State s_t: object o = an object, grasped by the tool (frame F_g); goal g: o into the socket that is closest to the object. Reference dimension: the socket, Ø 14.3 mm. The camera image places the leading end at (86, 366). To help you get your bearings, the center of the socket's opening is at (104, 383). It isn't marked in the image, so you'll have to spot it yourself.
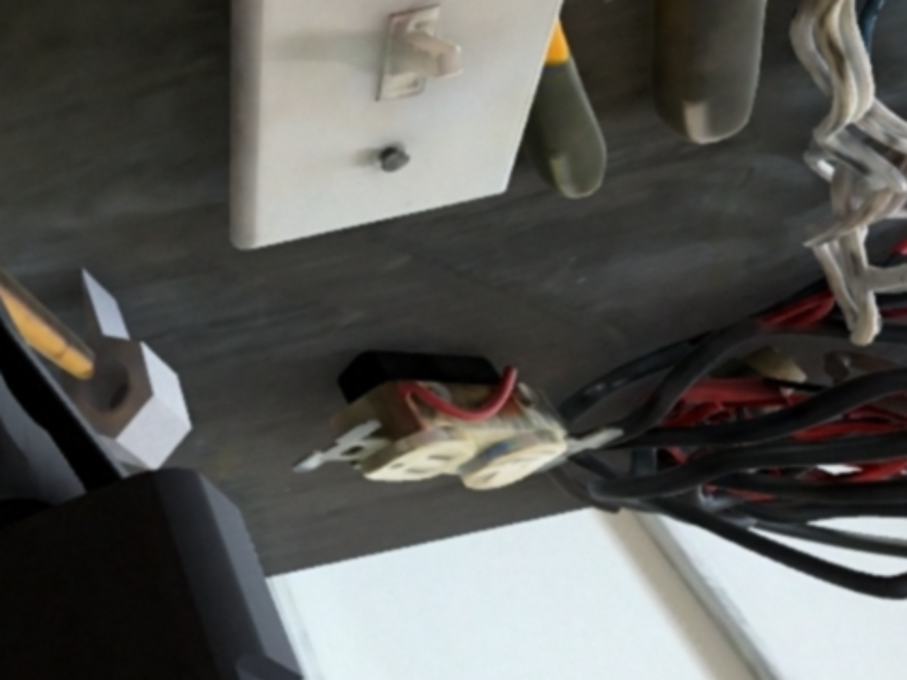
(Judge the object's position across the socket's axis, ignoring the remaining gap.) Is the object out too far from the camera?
Yes

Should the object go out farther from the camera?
No

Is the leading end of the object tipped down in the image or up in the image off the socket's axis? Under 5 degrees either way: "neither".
neither

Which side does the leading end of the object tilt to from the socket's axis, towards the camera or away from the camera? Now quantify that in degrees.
7.1 degrees away

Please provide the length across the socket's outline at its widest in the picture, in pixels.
57

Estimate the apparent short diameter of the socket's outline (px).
48

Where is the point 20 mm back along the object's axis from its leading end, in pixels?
(54, 340)

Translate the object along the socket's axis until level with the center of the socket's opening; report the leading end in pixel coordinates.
(90, 369)
